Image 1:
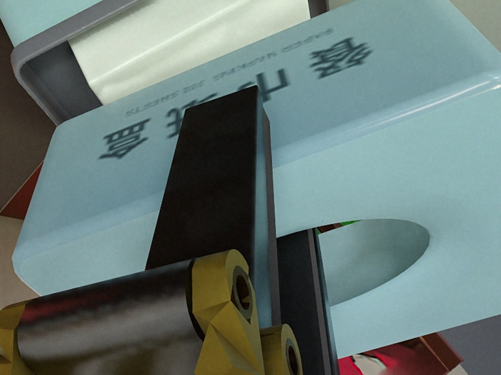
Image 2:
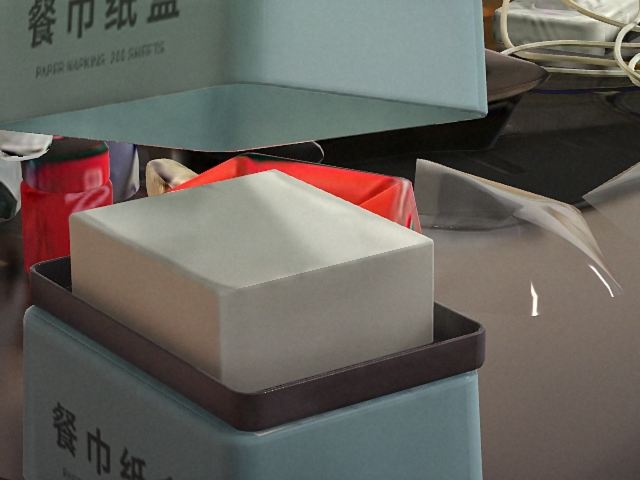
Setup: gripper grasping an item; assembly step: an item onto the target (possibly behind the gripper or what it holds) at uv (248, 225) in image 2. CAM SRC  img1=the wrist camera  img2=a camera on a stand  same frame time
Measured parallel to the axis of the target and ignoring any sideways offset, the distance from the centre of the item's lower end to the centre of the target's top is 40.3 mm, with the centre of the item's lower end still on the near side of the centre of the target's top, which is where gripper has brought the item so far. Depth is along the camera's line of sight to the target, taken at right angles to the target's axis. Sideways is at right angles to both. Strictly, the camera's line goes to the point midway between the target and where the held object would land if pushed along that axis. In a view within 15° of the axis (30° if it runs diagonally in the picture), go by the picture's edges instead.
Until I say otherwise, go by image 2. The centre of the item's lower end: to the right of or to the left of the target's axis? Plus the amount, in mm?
6.1 mm left

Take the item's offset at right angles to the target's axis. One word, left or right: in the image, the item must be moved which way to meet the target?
right

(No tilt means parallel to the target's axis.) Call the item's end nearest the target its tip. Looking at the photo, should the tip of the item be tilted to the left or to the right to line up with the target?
To the right.

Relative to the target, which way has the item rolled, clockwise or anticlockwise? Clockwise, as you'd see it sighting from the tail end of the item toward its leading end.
anticlockwise

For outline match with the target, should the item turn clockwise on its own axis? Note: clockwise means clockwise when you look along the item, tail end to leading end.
yes

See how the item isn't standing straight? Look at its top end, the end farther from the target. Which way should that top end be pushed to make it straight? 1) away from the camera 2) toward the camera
2

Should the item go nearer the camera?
No
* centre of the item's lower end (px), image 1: (272,163)
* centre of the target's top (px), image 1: (229,102)
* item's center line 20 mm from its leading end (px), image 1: (277,192)
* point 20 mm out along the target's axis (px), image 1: (248,126)
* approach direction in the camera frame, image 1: [-0.46, -0.67, 0.58]
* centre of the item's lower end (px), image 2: (229,121)
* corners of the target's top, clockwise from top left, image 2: (66,212), (275,167), (436,238), (216,293)
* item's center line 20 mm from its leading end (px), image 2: (230,65)
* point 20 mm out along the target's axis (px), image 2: (247,172)
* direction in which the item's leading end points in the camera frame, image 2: [-0.02, 1.00, -0.08]
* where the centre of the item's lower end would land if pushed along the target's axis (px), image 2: (231,229)
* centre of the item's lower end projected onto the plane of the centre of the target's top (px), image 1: (233,112)
